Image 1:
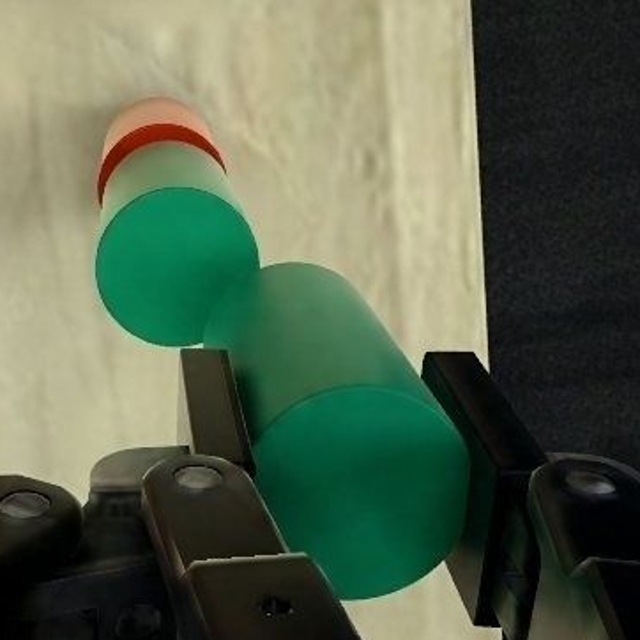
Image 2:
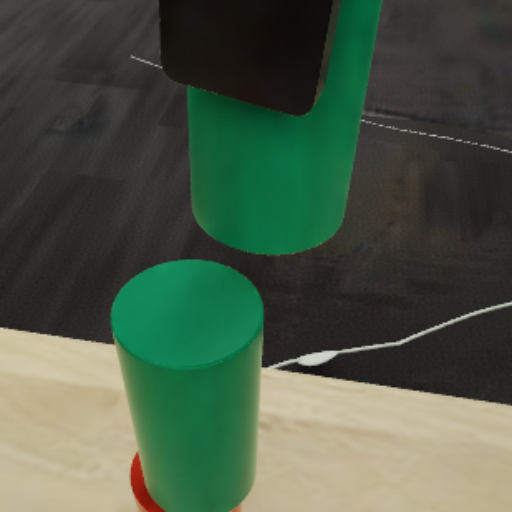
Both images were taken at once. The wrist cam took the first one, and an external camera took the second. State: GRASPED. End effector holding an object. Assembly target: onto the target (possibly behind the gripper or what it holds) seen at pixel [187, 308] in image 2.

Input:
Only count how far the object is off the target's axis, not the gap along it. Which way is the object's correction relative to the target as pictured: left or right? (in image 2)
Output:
Left
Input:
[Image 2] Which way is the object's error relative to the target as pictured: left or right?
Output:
Right
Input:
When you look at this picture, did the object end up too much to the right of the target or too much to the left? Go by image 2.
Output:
right
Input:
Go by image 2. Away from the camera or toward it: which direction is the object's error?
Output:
Away from the camera.
